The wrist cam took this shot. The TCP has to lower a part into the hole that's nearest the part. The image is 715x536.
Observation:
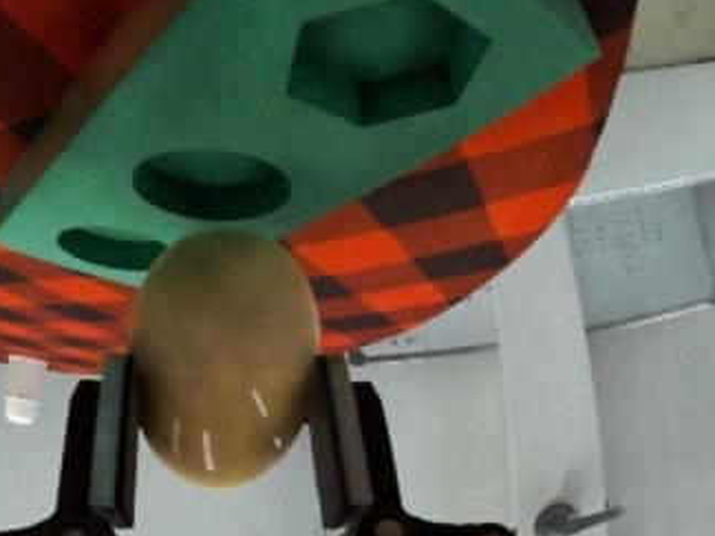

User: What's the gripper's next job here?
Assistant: Tilt the part's back end 19 degrees toward the camera, pivoting on its leading end. Move the part 5.6 mm left. Then push it straight in.
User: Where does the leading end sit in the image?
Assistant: [231, 225]
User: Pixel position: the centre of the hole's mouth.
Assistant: [211, 189]
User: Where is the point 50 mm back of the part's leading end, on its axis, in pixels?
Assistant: [219, 427]
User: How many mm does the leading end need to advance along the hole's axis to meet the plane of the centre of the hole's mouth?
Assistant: 9.6 mm
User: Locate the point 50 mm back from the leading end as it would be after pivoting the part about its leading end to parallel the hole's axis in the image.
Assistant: [221, 436]
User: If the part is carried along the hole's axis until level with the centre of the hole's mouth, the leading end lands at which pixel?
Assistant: [233, 190]
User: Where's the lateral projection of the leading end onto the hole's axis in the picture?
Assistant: [208, 224]
